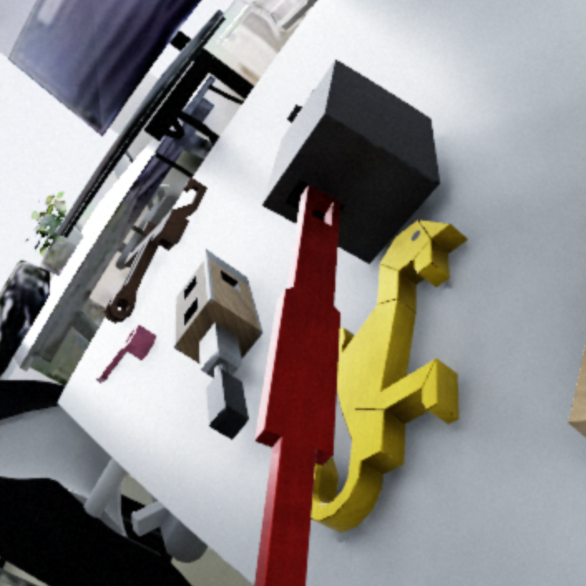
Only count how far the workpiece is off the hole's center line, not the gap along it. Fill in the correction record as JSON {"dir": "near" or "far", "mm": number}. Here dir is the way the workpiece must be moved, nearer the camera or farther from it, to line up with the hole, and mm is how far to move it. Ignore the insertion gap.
{"dir": "far", "mm": 6}
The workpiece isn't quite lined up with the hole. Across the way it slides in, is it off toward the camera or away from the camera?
toward
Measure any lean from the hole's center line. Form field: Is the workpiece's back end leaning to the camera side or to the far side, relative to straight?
The back end leans 2° to the camera side.
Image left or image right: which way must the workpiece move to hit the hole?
Image left
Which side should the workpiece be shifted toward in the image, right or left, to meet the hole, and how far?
Left, 2 mm
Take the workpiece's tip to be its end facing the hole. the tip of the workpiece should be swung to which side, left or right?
right
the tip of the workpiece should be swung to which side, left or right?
right
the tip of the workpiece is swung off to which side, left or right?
left
